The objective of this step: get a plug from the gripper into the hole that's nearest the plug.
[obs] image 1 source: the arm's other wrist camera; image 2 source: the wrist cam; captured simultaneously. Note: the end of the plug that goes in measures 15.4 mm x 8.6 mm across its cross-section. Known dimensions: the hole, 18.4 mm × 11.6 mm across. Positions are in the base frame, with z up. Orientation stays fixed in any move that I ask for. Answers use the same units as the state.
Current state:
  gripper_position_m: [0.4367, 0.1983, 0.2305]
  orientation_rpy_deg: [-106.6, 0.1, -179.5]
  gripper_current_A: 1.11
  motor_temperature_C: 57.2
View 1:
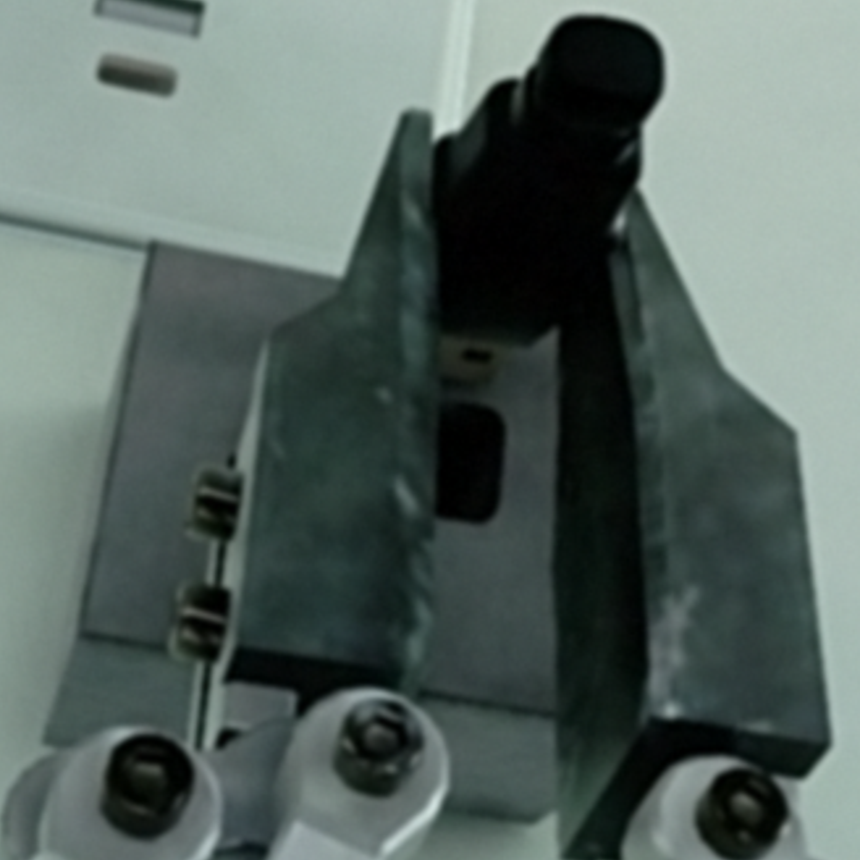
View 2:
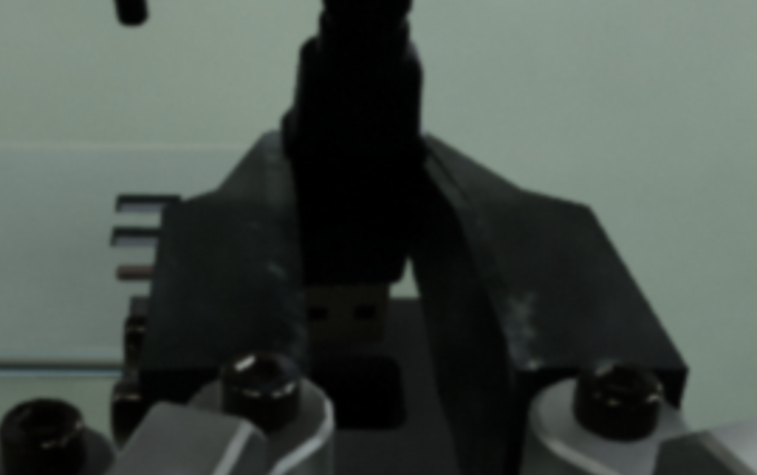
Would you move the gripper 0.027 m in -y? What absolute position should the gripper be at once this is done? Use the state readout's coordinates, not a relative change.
[0.4367, 0.1713, 0.2305]
